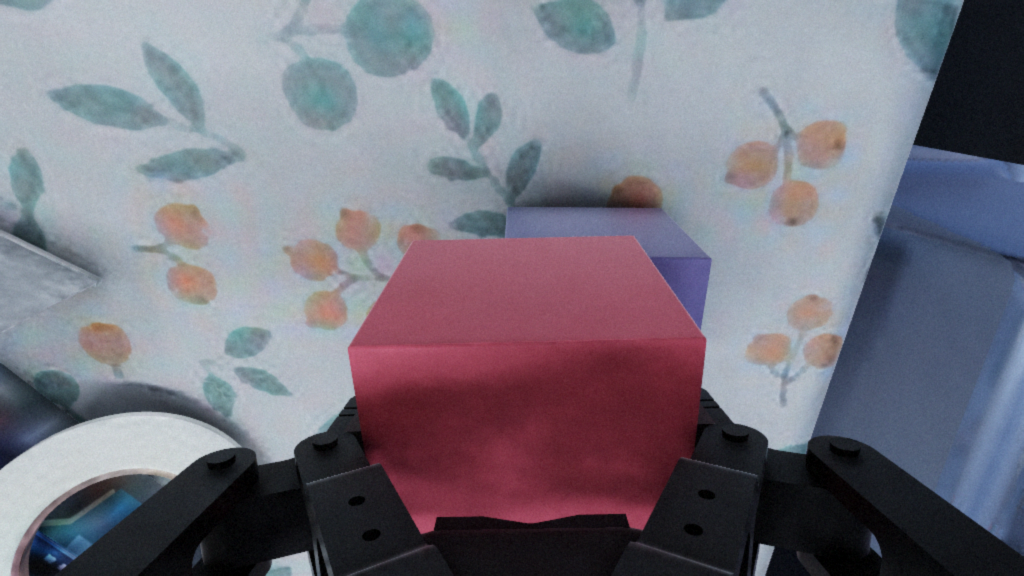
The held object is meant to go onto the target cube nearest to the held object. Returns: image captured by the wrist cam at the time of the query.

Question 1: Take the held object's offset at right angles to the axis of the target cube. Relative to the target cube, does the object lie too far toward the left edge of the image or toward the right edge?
It lies too far toward the left edge.
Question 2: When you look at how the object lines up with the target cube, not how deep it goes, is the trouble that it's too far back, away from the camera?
No
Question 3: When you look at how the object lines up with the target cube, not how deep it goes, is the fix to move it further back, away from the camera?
Yes
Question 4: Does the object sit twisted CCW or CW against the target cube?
It sits twisted 3° CCW.
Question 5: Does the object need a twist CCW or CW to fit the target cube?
It needs a 3° twist CW.
